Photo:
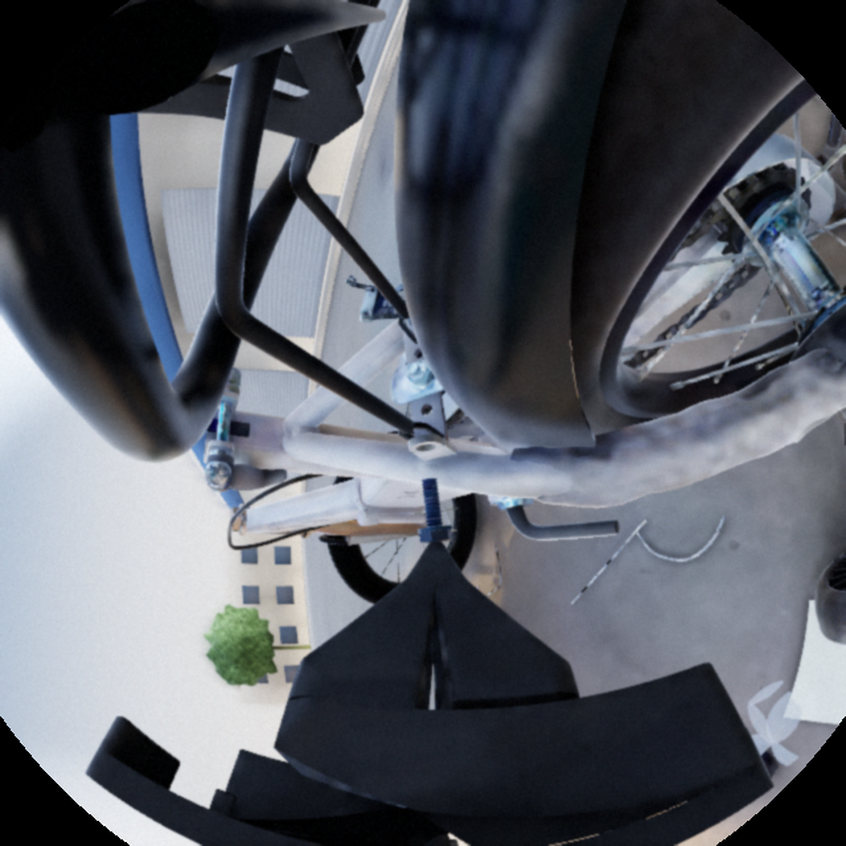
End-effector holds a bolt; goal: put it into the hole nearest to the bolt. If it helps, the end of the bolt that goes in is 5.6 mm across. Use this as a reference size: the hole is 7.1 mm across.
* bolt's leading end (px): [429, 480]
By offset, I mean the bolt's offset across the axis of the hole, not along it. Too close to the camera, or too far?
Too far.
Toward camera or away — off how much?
3.2 mm away from the camera.
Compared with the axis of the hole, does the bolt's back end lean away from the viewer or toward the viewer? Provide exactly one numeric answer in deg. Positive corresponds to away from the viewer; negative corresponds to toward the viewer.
2
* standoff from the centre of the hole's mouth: 11.0 mm
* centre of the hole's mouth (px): [425, 447]
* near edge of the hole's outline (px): [425, 444]
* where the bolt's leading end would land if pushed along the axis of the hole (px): [426, 450]
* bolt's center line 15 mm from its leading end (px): [434, 522]
